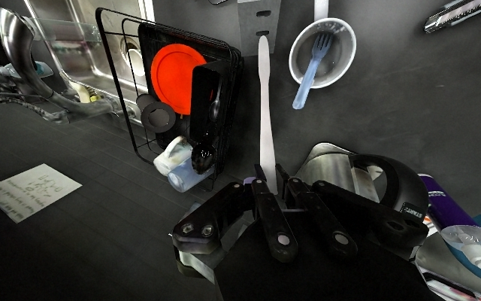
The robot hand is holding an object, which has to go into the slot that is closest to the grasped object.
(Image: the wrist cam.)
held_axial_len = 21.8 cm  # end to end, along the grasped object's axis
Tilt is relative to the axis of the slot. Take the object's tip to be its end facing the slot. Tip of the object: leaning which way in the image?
Right
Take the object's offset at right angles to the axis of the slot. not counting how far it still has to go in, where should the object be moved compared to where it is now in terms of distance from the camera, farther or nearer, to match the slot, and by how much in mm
farther, 6.9 mm
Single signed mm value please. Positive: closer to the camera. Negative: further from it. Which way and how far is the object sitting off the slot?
6.9
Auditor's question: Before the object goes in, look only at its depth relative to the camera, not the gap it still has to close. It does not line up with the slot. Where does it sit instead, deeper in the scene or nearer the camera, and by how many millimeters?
Nearer the camera, 6.9 mm
